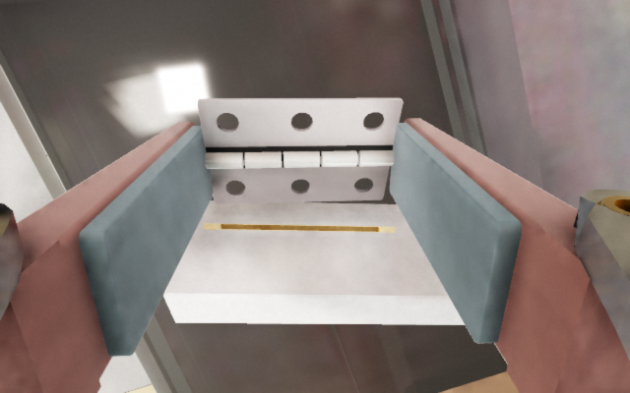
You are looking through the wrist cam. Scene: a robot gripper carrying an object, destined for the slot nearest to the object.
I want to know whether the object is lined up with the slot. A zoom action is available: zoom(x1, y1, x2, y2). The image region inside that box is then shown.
zoom(210, 0, 530, 320)
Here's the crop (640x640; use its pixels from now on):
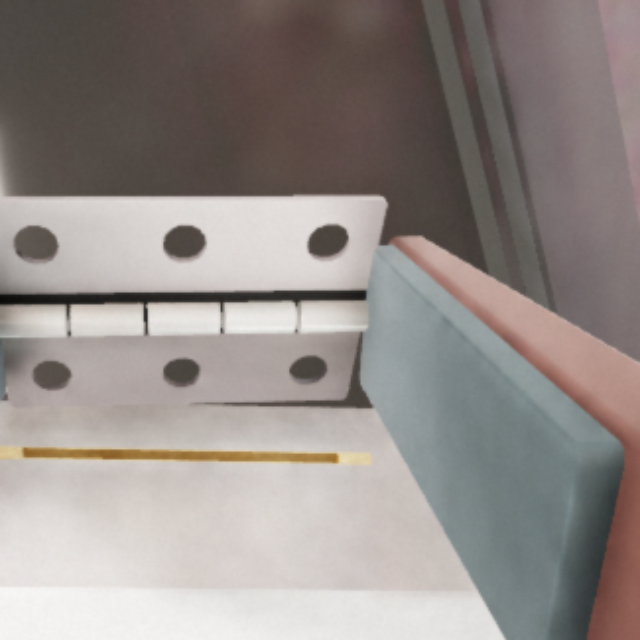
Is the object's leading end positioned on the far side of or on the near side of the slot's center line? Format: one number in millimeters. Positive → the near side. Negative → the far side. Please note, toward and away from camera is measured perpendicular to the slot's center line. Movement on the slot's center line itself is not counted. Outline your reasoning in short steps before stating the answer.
Leading end at (181, 401), slot at (181, 455)
Gap along the axis ≈ 12.3 mm
Pushed straight in, it lands at (179, 454)
Its miss has a component of 1.1 px to the far side
Scale that way ≈ 4.96 px/mm
Offset = 1.1 / 4.96 = 0.2 mm
So: -0.2
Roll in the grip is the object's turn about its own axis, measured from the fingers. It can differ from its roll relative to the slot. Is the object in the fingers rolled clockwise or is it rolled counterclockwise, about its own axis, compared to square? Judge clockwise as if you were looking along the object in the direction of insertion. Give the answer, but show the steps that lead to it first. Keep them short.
Across its leading end, its midline runs from (10, 405) to (345, 397)
Square in the fingers, that would run from (11, 401) to (346, 401)
So it's rolled about 2° counterclockwise
So: counterclockwise
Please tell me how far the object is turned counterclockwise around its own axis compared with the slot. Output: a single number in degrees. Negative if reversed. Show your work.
Across its leading end, its midline runs from (10, 405) to (345, 397)
Matched to the slot, that would run from (11, 398) to (347, 404)
So it's rolled about 4° counterclockwise
So: 4
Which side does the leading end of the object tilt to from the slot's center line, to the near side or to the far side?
near side
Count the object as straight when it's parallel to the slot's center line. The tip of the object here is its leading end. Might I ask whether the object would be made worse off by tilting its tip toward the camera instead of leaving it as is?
Yes
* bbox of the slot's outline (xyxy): [20, 447, 339, 463]
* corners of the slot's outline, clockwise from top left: (22, 447), (338, 453), (339, 463), (20, 457)
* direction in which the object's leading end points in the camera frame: [-0.04, 0.74, 0.67]
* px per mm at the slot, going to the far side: 5.0
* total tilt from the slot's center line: 4 degrees
